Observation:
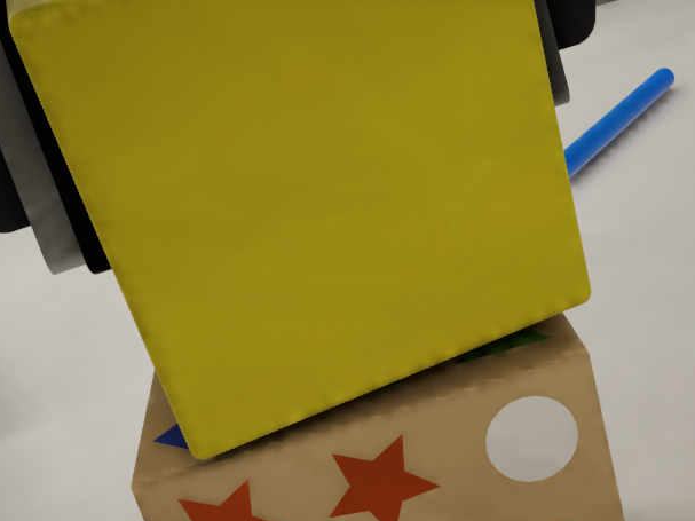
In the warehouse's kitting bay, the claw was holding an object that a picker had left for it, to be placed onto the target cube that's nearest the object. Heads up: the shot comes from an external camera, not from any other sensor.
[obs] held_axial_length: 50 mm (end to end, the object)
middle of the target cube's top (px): (344, 325)
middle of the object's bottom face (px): (342, 301)
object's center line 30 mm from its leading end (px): (273, 85)
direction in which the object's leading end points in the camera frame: [0.26, 0.84, 0.47]
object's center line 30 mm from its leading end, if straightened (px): (279, 78)
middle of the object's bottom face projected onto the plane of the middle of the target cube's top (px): (349, 326)
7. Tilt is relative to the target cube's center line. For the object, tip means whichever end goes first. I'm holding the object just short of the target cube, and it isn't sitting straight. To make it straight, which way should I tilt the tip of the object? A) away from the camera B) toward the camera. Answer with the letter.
B
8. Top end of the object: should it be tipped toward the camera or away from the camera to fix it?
away
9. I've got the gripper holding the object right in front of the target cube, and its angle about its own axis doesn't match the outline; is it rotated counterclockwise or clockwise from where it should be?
It's rotated 11° counterclockwise from where it should be.
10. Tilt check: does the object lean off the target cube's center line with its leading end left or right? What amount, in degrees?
right, 2°
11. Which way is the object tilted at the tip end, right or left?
Right
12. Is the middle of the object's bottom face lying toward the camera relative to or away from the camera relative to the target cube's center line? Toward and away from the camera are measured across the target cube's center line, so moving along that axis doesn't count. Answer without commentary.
toward
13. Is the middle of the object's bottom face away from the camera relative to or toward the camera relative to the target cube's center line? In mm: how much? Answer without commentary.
toward, 1 mm
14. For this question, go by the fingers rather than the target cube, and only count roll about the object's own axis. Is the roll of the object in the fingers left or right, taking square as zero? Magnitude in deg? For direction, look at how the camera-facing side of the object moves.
right, 10°
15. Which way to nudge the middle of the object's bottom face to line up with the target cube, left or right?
left
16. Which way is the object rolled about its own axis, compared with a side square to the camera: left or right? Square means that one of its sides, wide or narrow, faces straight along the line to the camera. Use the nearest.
right
